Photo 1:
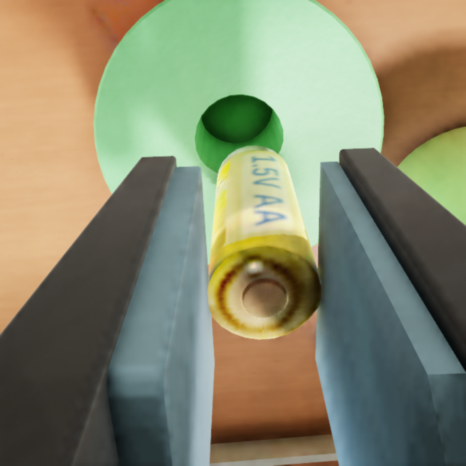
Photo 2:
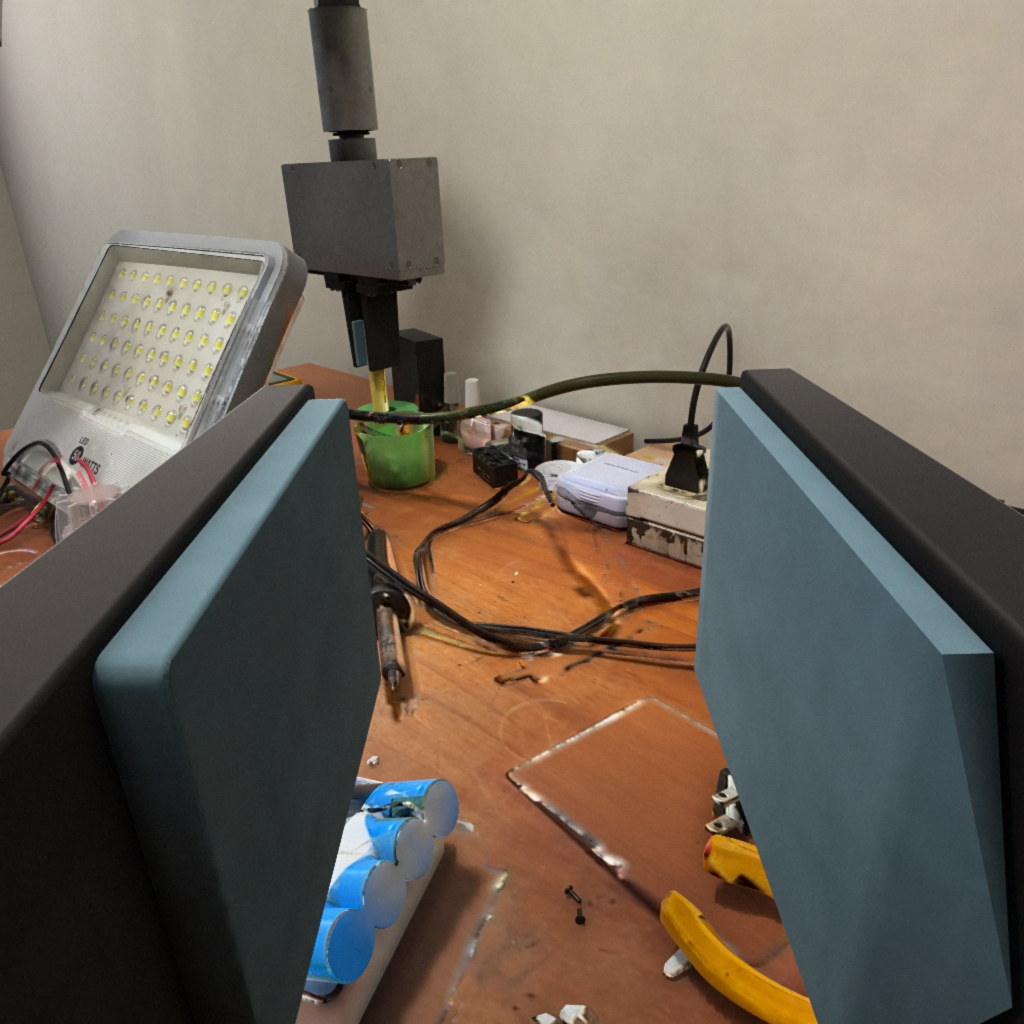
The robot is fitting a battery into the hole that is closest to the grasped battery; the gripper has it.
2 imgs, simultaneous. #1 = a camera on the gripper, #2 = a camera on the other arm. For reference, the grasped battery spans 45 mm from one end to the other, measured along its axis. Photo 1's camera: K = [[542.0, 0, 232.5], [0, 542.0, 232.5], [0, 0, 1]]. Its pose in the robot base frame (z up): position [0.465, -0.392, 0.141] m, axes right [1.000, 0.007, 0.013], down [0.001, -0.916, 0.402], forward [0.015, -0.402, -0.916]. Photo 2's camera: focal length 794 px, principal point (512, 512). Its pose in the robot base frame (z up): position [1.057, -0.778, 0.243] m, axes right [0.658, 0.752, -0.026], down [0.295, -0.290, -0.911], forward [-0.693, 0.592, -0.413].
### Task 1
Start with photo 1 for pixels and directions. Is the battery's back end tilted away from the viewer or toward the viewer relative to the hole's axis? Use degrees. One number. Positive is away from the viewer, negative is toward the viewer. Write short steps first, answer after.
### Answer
Leading end at (253, 179)
30 mm back along its center line: (260, 245)
If it were straight, that would be at (263, 243)
The difference has a component of 1.7 px away from the viewer
At about 6.2 px/mm, that's 1.7 / 6.2 = 0.3 mm
Its back end leans asin(0.3 / 30) = 1° that way, so its leading end points toward the viewer
=> 1
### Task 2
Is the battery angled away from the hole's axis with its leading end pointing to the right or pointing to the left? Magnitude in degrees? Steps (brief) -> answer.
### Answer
Leading end at (253, 179)
30 mm back along its center line: (260, 245)
If it were straight, that would be at (263, 243)
The difference has a component of 3.4 px to the left
At about 6.85 px/mm, that's 3.4 / 6.85 = 0.5 mm
Its back end leans asin(0.5 / 30) = 1° that way, so its leading end points to the right
=> 1 degree right
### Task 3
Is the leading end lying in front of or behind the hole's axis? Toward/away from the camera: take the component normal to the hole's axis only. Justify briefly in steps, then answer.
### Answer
Photo 1: leading end at (253, 179), hole at (239, 139)
Photo 2: leading end at (381, 410), hole at (386, 409)
Let g be the gap along the axis, d the offset away from photo 1's camera, and s the offset to the right in photo 1
s ≈ 1.7 mm
In photo 1 it looks 8.0 mm out along the axis: 0.24 g + 0.97 d - 0.03 s = 8.0
In photo 2 it looks -0.6 mm out along the axis: 0.96 g - 0.18 d - 0.22 s = -0.6
Solving: g = 1.3 mm, d = 8.0 mm
=> Behind
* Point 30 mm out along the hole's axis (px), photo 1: (244, 191)
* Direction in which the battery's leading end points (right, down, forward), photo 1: [0.00, -0.41, 0.91]
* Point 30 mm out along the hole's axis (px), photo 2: (383, 376)
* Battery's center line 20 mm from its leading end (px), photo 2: (378, 388)
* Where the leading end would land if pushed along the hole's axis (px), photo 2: (381, 412)
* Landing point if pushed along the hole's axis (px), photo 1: (253, 177)
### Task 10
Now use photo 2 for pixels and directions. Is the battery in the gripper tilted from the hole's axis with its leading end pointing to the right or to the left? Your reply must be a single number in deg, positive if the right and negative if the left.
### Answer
1
